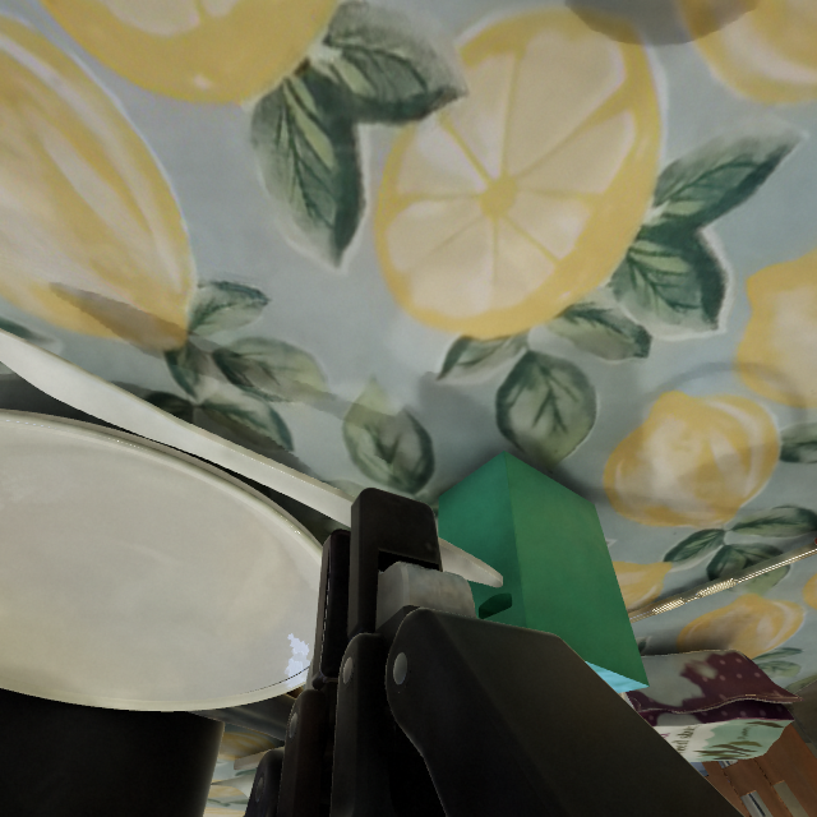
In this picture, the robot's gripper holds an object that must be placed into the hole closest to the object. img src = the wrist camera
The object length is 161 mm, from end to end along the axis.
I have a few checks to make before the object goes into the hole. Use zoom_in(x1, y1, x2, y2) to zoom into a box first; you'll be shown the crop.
zoom_in(370, 500, 580, 710)
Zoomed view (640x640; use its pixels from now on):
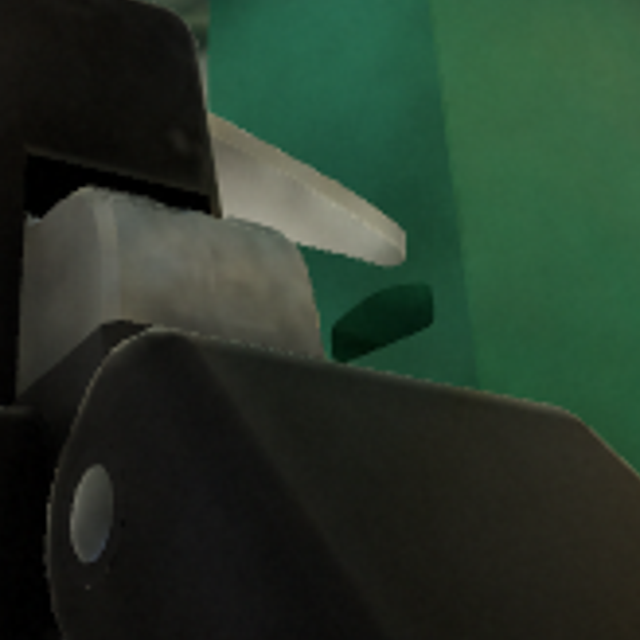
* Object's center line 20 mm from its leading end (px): (222, 166)
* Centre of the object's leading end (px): (400, 251)
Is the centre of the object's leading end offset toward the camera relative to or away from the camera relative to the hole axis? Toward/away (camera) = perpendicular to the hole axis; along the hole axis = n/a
Toward
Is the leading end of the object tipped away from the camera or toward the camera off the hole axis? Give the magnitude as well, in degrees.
Toward, 12.8°
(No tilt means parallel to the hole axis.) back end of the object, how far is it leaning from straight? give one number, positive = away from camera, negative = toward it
+12.8°
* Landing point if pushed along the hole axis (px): (440, 268)
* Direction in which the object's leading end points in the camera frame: [0.87, 0.46, 0.15]
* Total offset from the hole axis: 9 mm
